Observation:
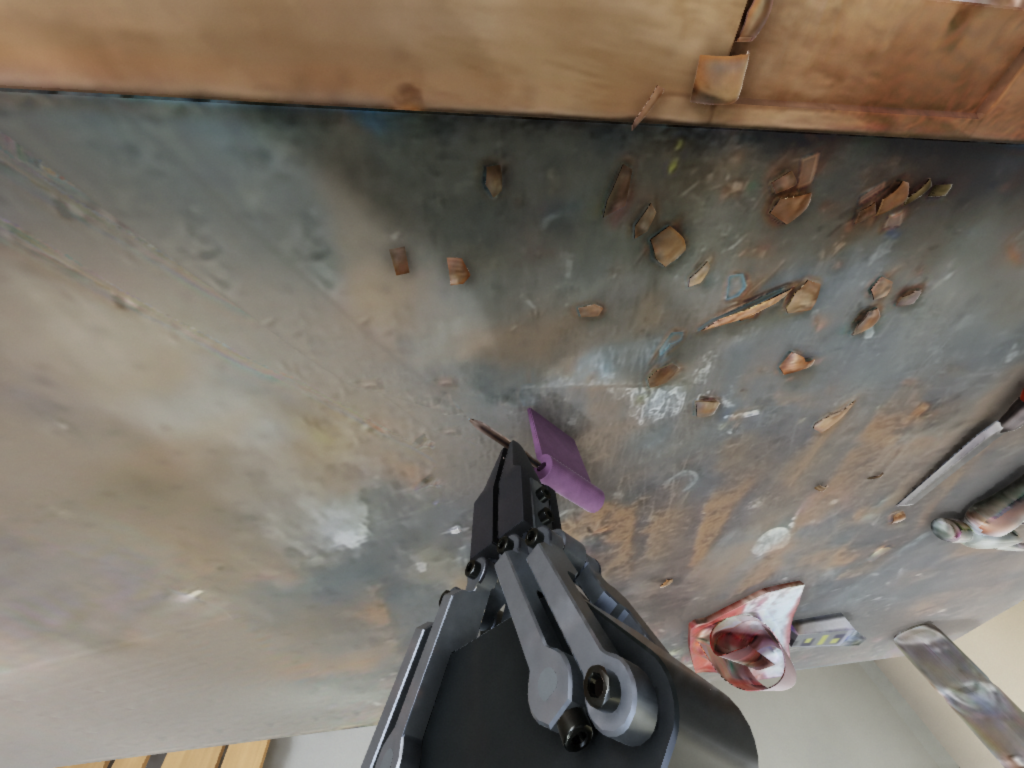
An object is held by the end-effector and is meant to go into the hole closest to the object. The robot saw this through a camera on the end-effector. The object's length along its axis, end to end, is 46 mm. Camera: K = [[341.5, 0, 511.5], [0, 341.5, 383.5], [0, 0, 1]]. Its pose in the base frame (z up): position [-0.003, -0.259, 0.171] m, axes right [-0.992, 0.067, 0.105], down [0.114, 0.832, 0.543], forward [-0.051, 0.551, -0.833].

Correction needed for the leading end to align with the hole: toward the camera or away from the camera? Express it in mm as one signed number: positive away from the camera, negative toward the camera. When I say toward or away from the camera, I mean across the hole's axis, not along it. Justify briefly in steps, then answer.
Leading end at (538, 465), hole at (541, 466)
Gap along the axis ≈ 0.2 mm
Pushed straight in, it lands at (538, 465)
Its miss has a component of 2.9 px away from the camera
Scale that way ≈ 1.2 px/mm
Offset = 2.9 / 1.2 = 2.4 mm
Final answer: -2.4

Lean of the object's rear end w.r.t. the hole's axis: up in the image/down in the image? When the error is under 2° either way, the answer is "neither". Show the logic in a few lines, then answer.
Leading end at (538, 465)
30 mm back along its center line: (495, 436)
If it were straight, that would be at (496, 438)
The difference has a component of 1.0 px up in the image
At about 2.09 px/mm, that's 1.0 / 2.09 = 0.5 mm
Its rear end leans asin(0.5 / 30) = 1° that way, so its leading end points down in the image
Final answer: neither

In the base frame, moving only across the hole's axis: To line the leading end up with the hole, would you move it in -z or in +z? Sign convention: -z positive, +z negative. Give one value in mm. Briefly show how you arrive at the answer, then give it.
Move down in the image ≈ -0.1 mm, along [0.63, 0.57, 0.53]
Move away from the camera ≈ -2.4 mm, along [0.39, 0.35, -0.85]
z: -0.1 × 0.53 + -2.4 × -0.85 = 2.0 mm
Final answer: -2.0

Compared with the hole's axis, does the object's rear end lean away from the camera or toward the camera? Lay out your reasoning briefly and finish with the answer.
Leading end at (538, 465)
30 mm back along its center line: (495, 436)
If it were straight, that would be at (496, 438)
The difference has a component of 2.0 px away from the camera
At about 1.0 px/mm, that's 2.0 / 1.0 = 2.0 mm
Its rear end leans asin(2.0 / 30) = 4° that way, so its leading end points toward the camera
Final answer: away

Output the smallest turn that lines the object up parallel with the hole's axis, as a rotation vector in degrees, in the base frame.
[-3, -2, -1]

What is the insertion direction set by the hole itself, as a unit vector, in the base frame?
[-0.67, 0.74, 0.00]

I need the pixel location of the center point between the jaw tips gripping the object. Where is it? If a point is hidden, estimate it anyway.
(515, 444)

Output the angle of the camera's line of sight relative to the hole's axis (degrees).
52°
